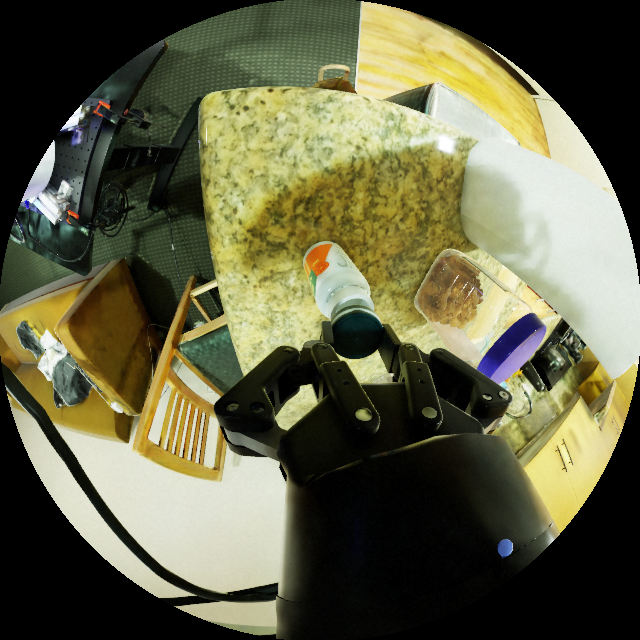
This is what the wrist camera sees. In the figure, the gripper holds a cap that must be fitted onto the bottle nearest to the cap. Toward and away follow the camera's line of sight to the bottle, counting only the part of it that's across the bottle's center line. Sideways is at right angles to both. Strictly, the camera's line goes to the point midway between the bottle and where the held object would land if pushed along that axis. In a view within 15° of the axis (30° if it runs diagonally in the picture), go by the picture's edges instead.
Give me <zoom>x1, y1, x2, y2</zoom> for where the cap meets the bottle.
<zoom>300, 250, 400, 350</zoom>
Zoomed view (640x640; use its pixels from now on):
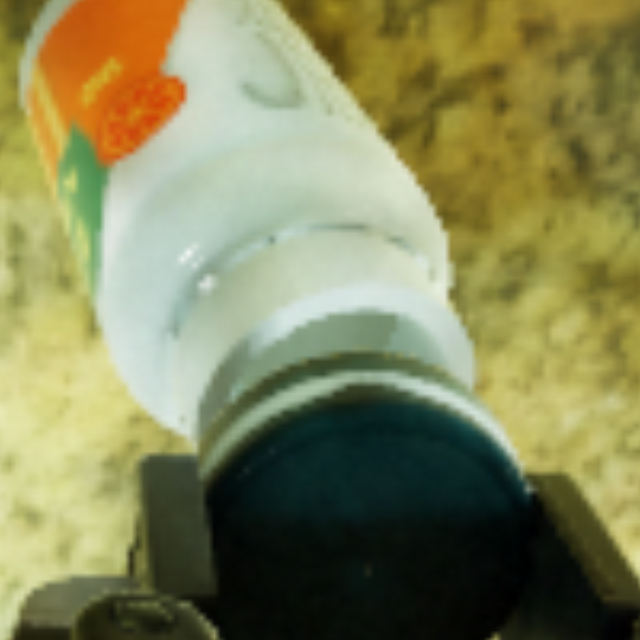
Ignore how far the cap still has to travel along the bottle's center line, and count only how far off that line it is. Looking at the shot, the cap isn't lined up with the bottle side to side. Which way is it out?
Left
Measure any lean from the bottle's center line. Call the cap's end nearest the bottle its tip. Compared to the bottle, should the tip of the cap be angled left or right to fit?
Left.
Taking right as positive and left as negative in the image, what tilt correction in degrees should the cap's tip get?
-6.2°
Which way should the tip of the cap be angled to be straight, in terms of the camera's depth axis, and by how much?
Toward the camera, 15.4°
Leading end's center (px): (350, 500)
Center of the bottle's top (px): (339, 409)
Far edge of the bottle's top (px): (382, 500)
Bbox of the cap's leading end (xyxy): [183, 349, 514, 634]
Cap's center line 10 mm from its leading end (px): (361, 547)
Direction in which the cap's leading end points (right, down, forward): [0.01, -0.50, 0.87]
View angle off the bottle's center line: 44.3°
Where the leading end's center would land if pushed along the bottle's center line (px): (311, 418)
